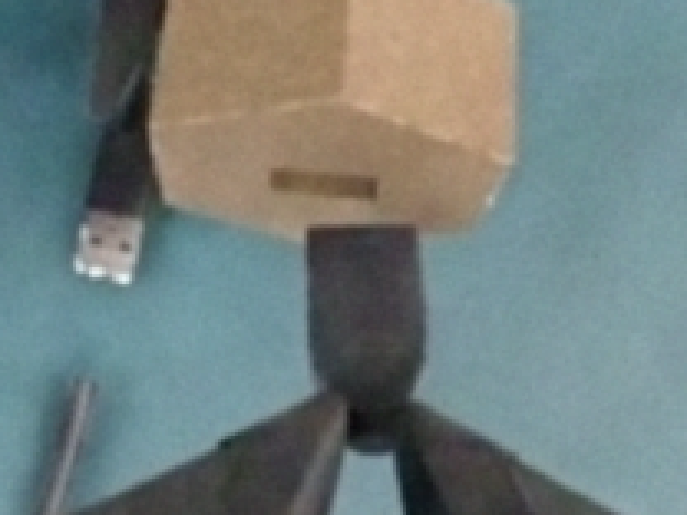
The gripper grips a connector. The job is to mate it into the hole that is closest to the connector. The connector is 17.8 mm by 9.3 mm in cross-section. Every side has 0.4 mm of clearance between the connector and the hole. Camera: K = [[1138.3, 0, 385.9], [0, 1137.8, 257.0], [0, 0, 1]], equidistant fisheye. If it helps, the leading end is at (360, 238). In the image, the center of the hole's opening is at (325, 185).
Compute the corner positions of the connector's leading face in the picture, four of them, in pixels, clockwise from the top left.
(304, 222), (419, 221), (413, 253), (303, 255)
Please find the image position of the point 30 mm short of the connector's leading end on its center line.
(371, 416)
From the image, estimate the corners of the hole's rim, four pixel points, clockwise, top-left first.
(268, 167), (385, 179), (378, 201), (267, 191)
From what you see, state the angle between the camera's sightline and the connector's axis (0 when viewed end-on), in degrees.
57°
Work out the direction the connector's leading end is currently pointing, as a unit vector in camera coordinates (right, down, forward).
[-0.06, -0.85, 0.53]
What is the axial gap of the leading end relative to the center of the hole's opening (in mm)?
10.6 mm
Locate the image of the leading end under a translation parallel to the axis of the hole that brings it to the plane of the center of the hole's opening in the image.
(365, 175)
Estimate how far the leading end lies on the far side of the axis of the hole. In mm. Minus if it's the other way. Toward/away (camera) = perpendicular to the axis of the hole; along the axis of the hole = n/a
-5.6
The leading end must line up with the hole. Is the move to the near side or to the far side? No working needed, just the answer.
far side
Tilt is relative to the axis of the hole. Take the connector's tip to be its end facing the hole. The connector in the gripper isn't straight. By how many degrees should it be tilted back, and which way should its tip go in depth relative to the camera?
14°, tip toward the camera
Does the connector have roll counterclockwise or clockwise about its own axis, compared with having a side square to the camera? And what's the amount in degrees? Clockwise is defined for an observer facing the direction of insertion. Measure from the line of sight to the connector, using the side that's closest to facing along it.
clockwise, 5°
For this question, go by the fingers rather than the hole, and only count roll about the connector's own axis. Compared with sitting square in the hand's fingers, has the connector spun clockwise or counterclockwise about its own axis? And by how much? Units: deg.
clockwise, 3°
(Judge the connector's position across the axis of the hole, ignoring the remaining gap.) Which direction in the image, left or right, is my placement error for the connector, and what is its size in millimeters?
Right, 6.3 mm
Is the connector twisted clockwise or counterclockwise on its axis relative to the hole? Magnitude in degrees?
counterclockwise, 2°
